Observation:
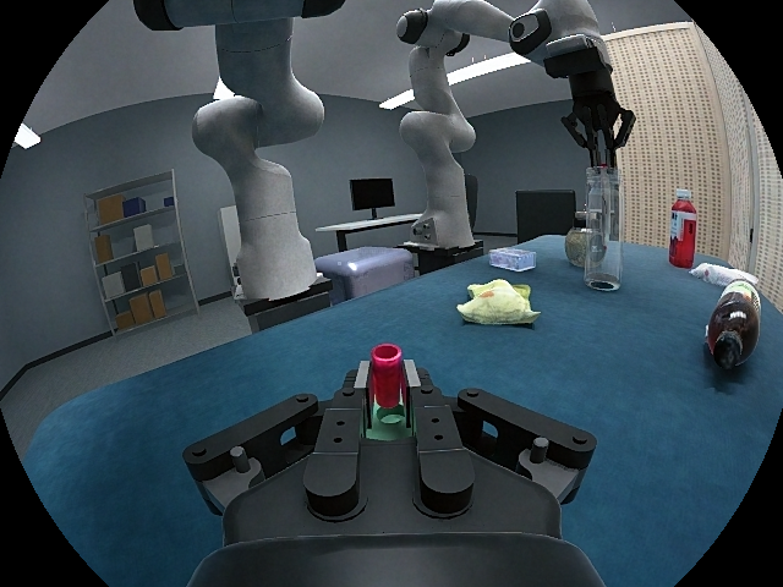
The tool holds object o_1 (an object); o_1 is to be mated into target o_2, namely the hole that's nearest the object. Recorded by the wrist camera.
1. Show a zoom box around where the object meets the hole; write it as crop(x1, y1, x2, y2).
crop(310, 330, 440, 460)
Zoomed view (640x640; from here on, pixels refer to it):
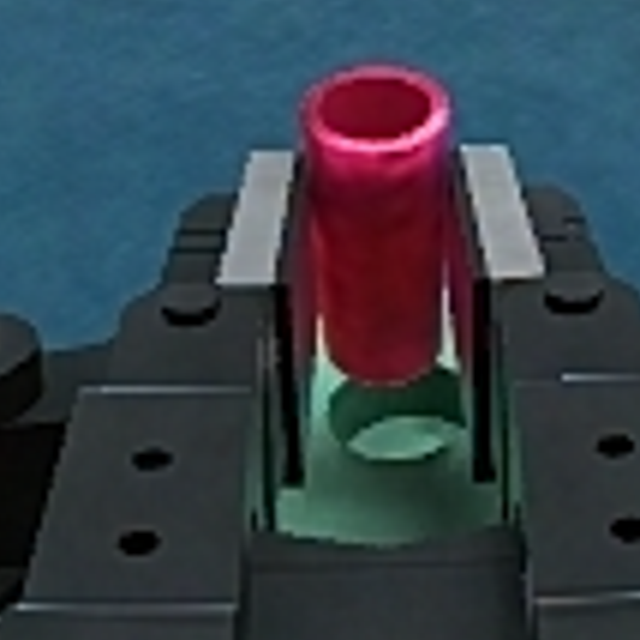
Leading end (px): (383, 346)
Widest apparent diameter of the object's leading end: 120 px
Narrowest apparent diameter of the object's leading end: 82 px
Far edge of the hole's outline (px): (392, 360)
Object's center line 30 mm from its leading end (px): (376, 149)
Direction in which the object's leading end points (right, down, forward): [0.02, 0.92, 0.38]
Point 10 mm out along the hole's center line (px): (391, 349)
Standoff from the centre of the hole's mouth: 14 mm
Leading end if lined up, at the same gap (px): (387, 325)
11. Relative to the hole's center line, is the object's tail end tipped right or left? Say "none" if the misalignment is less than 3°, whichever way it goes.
Right
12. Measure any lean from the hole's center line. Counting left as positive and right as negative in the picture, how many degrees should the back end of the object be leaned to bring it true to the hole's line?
4°
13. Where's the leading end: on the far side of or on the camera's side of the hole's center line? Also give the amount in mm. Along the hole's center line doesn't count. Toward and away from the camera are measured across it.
Camera's side, 4 mm
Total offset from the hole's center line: 4 mm
